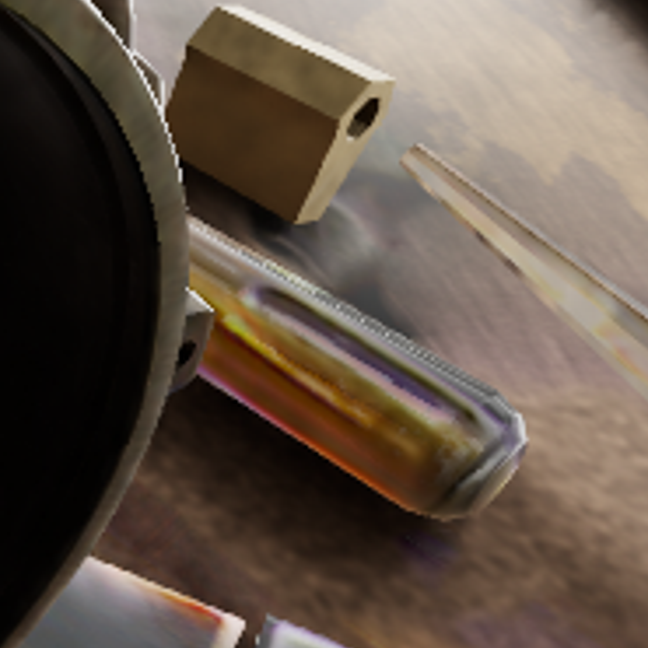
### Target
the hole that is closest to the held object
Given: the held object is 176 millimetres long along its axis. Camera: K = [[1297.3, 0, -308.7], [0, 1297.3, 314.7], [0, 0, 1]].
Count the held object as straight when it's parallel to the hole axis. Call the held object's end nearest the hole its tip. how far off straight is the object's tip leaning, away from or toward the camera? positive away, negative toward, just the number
+8°
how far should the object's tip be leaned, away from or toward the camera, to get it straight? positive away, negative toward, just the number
-8°
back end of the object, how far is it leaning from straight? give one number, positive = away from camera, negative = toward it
-8°
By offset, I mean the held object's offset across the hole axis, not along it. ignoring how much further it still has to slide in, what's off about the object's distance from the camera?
it's too close
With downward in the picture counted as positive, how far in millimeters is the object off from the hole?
+2.2 mm
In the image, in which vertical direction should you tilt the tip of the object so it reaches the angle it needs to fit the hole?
Down
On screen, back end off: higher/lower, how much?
Lower, 11°
